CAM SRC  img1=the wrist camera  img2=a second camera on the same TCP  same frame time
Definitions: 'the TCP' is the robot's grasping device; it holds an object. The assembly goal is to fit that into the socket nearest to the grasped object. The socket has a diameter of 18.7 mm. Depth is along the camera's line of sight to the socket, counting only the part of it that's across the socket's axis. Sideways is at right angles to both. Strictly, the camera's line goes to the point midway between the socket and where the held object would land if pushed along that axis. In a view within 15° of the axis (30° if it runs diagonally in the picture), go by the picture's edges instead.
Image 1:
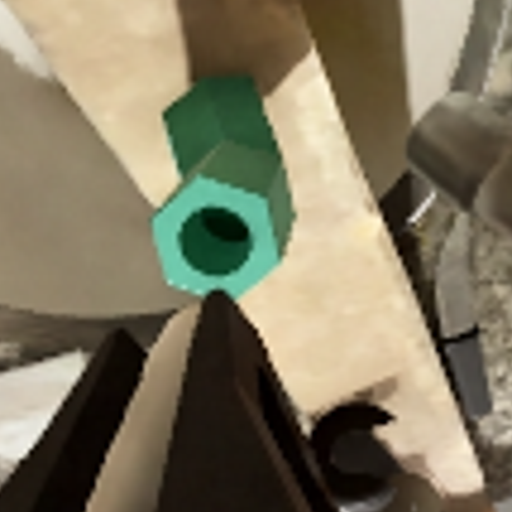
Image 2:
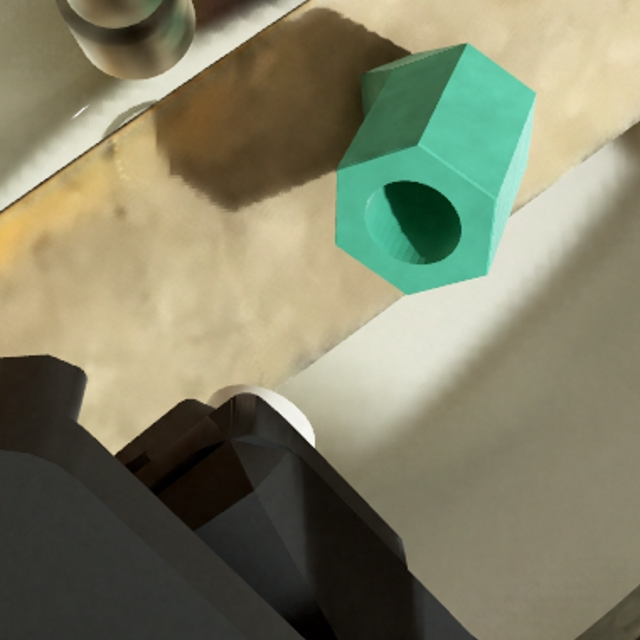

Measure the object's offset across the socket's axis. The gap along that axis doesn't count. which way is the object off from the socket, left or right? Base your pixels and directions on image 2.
left

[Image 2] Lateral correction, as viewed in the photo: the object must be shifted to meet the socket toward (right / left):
Right

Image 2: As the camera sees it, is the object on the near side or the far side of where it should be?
the near side

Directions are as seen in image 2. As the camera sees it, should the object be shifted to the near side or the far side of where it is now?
the far side

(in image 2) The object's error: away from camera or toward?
Toward the camera.
